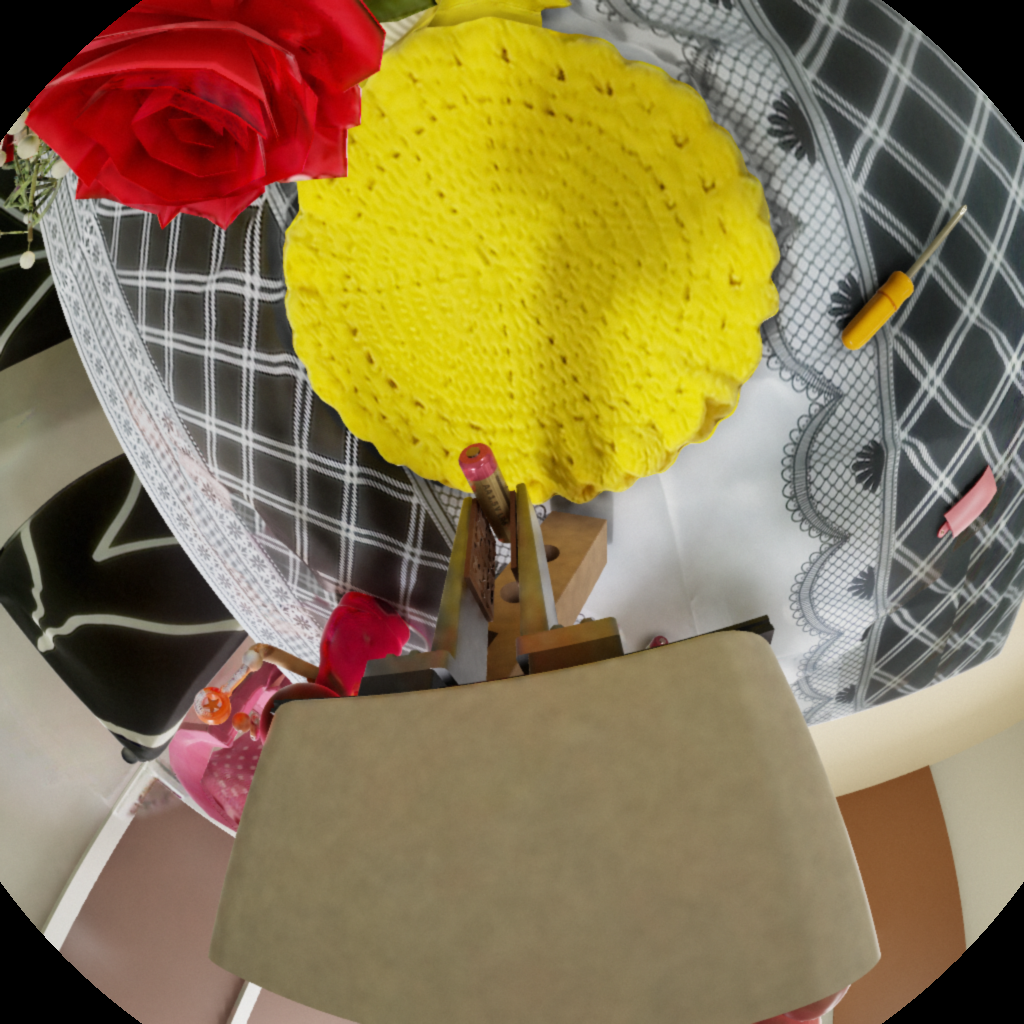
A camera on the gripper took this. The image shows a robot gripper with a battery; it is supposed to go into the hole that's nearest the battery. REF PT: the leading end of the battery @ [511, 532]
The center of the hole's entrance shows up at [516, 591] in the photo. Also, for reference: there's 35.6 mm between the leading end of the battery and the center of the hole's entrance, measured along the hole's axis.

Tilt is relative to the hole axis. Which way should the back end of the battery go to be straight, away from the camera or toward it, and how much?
Away from the camera, 16.6 degrees.

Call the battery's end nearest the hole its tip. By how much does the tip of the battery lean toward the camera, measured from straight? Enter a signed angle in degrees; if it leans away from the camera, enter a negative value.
-16.6°

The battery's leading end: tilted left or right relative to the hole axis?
right
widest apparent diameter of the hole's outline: 33 px
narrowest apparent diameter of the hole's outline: 21 px
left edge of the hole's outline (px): [499, 594]
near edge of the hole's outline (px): [517, 602]
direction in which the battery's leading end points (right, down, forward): [0.29, 0.64, 0.71]
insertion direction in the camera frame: [0.12, 0.86, 0.50]
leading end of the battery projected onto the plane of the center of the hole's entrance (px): [519, 591]
